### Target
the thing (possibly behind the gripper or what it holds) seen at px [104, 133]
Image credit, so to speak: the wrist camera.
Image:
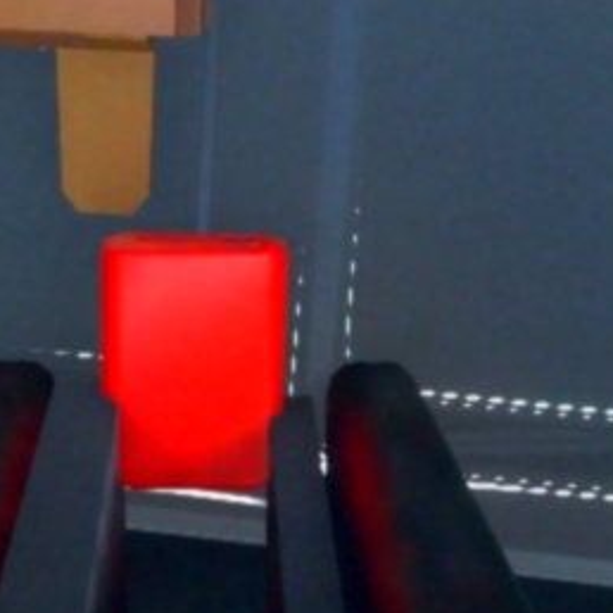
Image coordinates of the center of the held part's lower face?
[193, 347]
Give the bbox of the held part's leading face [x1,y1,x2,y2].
[106, 227, 284, 462]
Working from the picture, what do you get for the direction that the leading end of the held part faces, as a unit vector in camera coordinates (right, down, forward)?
[0.00, -0.30, 0.95]
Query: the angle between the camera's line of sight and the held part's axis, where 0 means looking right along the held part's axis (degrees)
17°
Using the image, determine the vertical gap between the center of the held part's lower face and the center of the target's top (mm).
4 mm
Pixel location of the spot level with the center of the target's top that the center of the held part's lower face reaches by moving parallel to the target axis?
[206, 320]
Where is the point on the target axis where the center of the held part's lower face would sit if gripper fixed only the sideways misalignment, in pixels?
[85, 150]
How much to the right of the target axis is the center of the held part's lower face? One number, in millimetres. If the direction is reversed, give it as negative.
5
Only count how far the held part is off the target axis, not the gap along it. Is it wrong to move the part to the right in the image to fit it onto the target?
Yes
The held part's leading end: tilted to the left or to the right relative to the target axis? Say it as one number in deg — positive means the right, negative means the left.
-8
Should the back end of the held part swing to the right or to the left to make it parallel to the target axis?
Left
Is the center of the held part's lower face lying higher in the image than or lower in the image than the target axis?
Lower
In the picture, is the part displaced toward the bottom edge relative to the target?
Yes
